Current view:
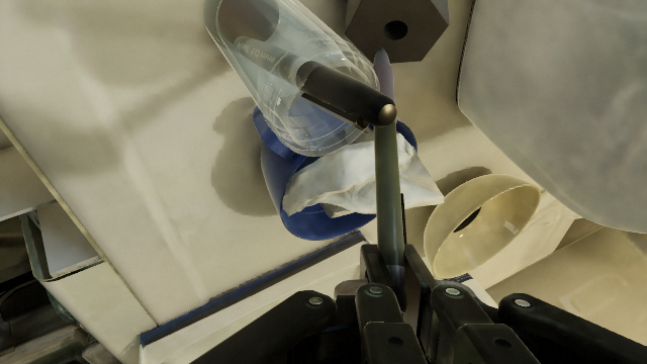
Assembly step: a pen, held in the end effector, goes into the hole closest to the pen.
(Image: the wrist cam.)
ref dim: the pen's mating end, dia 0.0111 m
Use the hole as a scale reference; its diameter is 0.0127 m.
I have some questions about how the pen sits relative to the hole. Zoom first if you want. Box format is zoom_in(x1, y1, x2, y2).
zoom_in(320, 20, 440, 140)
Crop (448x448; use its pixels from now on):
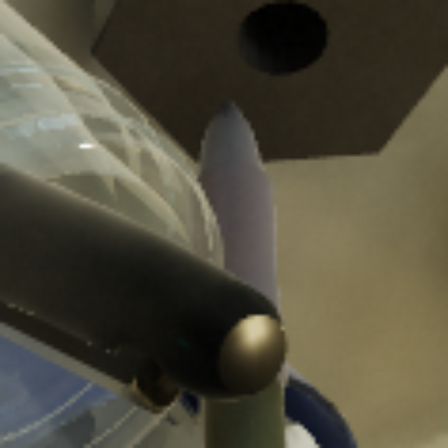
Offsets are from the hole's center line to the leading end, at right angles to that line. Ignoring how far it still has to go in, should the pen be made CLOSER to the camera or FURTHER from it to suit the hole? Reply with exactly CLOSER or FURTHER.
FURTHER
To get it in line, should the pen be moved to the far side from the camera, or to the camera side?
To the far side from the camera, 1 mm.
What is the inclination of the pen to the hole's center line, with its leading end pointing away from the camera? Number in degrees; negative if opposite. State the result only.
-0.6
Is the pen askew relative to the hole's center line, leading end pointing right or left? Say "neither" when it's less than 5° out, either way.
neither
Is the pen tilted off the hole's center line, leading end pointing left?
yes
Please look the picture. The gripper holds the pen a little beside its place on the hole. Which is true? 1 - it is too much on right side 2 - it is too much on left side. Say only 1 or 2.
2
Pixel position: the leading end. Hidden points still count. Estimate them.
[226, 107]
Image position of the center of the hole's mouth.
[282, 38]
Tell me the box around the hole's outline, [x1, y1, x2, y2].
[236, 1, 328, 74]
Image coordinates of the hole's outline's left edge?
[235, 40]
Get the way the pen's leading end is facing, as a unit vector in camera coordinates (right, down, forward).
[0.03, -0.88, 0.48]
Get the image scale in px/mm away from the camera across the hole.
5.7
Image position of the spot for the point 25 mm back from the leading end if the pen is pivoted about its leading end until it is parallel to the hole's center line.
[222, 247]
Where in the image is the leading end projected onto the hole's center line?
[281, 113]
